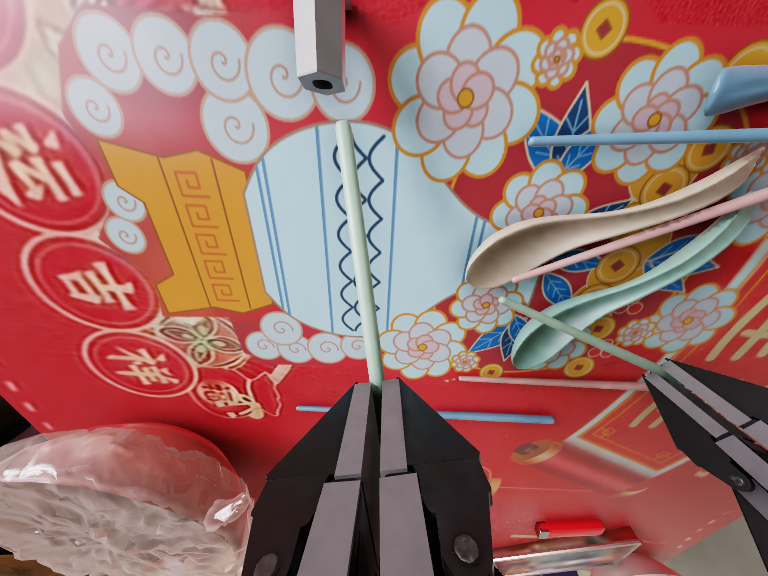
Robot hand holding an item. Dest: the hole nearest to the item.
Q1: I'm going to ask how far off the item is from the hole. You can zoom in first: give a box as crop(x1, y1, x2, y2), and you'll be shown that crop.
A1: crop(250, 30, 420, 200)
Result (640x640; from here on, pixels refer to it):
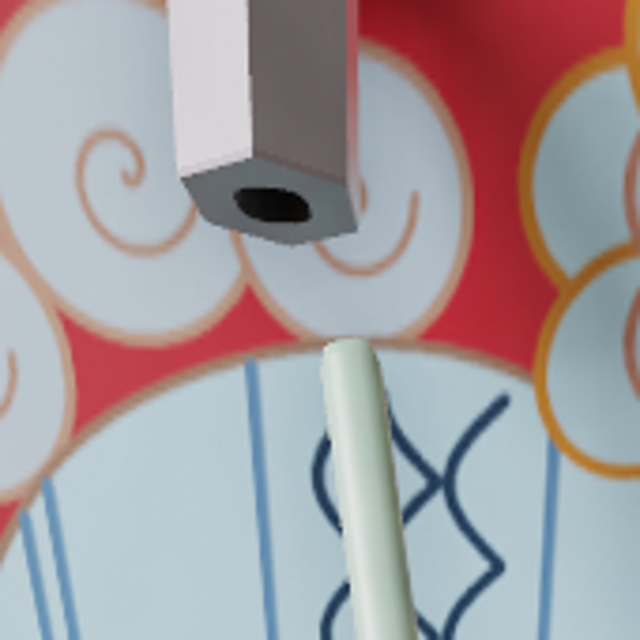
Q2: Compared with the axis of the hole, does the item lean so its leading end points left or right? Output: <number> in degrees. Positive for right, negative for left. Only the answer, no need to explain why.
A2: -6
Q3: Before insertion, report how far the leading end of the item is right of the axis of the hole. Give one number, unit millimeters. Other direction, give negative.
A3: 7
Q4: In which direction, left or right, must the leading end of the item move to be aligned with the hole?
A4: left
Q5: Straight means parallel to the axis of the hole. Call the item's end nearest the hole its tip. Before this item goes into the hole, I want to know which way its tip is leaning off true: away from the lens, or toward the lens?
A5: Away from the lens
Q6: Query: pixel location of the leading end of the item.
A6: (349, 349)
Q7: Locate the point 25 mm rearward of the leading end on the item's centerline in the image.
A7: (381, 592)
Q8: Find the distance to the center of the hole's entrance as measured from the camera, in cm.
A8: 11.9 cm
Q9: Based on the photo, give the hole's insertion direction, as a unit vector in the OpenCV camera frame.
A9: [0.04, -0.95, -0.30]
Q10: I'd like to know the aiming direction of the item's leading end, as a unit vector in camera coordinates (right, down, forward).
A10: [-0.13, -0.99, 0.02]
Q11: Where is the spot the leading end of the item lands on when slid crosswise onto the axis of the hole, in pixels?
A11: (277, 343)
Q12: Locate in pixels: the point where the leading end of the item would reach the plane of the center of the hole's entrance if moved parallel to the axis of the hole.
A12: (348, 212)
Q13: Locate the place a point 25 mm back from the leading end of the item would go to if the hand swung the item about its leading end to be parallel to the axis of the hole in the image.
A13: (351, 613)
